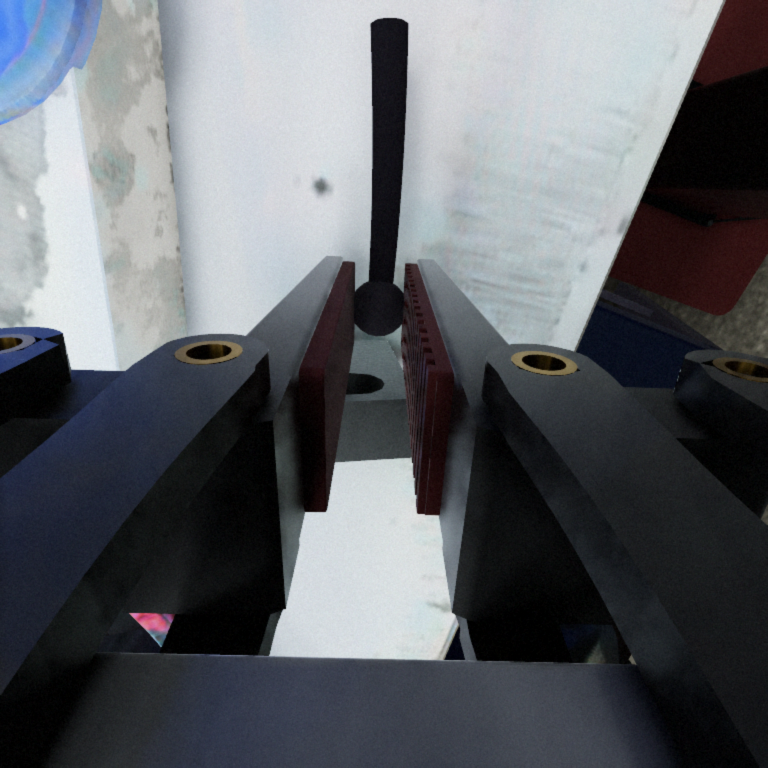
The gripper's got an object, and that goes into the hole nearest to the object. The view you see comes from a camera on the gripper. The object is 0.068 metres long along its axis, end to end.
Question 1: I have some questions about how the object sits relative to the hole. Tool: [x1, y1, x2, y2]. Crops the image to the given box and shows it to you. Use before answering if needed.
[270, 40, 680, 450]
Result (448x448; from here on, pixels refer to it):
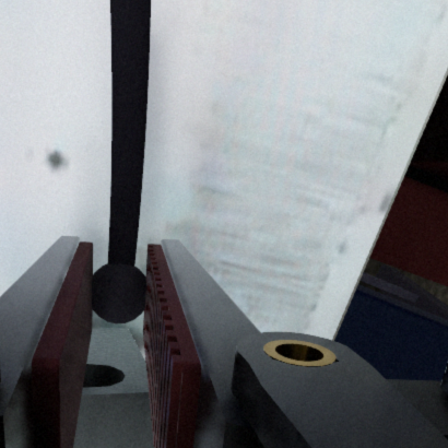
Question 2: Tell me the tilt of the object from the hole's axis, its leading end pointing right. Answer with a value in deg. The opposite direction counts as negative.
0
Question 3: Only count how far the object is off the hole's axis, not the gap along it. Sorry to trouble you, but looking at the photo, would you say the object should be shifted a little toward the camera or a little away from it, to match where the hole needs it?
away
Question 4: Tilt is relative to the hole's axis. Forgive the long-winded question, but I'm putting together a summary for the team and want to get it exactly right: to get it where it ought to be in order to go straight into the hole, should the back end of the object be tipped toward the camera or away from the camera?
Toward
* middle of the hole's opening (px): (86, 375)
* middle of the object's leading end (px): (118, 323)
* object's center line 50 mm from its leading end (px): (123, 84)
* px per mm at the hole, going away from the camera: 1.5
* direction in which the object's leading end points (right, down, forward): [-0.03, 0.93, 0.35]
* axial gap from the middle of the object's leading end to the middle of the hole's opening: 14.1 mm
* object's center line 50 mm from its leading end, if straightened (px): (123, 83)
